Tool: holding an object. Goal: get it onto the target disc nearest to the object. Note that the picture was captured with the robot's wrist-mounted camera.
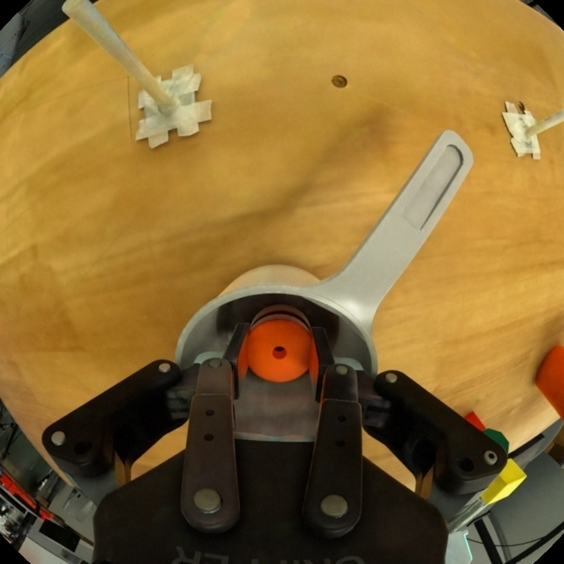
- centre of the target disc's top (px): (280, 340)
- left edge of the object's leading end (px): (246, 344)
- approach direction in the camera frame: [0.00, -0.29, 0.96]
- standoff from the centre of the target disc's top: 5.7 mm
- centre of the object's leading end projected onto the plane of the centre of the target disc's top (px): (279, 340)
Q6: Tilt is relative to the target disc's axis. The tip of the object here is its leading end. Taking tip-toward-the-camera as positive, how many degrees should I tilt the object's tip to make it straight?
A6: 7.2 degrees
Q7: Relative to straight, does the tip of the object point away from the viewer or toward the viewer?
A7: away
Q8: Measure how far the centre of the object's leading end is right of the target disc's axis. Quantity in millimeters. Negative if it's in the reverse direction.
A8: -0.4
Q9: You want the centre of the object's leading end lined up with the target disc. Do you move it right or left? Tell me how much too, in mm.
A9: right, 0.4 mm
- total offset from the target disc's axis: 0.4 mm
